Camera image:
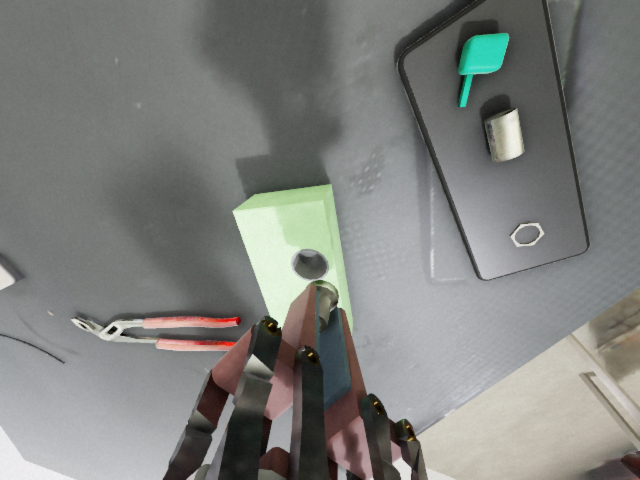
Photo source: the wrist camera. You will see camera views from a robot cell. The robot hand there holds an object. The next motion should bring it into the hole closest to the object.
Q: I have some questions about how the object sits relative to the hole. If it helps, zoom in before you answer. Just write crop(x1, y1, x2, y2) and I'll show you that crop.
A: crop(270, 200, 390, 320)
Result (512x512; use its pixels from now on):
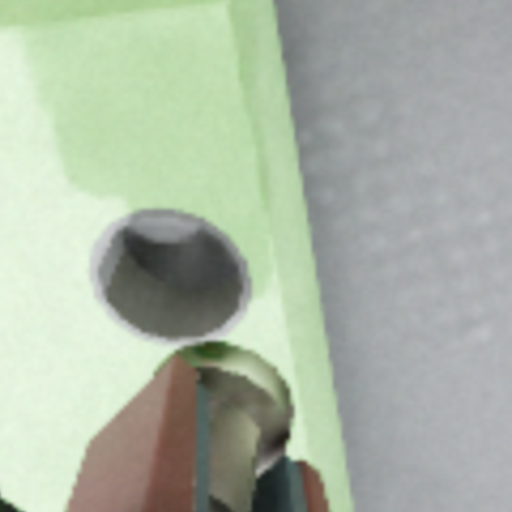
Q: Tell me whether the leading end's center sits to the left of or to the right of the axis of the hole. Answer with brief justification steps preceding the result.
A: Leading end at [221, 400], hole at [169, 280]
Gap along the axis ≈ 19.9 mm
Pushed straight in, it lands at [239, 327]
Its miss has a component of 81.2 px right
Scale that way ≈ 5.58 px/mm
Offset = 81.2 / 5.58 = 14.6 mm
Answer: right
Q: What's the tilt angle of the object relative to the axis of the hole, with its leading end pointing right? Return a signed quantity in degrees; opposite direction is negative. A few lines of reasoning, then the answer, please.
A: Leading end at [221, 400]
10 mm back along its center line: [210, 442]
If it were straight, that would be at [211, 443]
The difference has a component of 1.3 px left
At about 6.46 px/mm, that's 1.3 / 6.46 = 0.2 mm
Its tail end leans asin(0.2 / 10) = 1° that way, so its leading end points right
Answer: 1
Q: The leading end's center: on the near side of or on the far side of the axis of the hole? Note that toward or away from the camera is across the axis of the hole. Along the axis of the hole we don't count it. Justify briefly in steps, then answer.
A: Leading end at [221, 400], hole at [169, 280]
Gap along the axis ≈ 19.9 mm
Pushed straight in, it lands at [239, 327]
Its miss has a component of 24.1 px to the far side
Scale that way ≈ 4.49 px/mm
Offset = 24.1 / 4.49 = 5.4 mm
Answer: far side
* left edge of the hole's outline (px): [98, 258]
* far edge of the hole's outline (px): [153, 336]
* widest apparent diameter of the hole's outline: 149 px
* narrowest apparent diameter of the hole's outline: 119 px
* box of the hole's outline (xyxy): [98, 217, 241, 339]
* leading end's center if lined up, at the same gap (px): [143, 349]
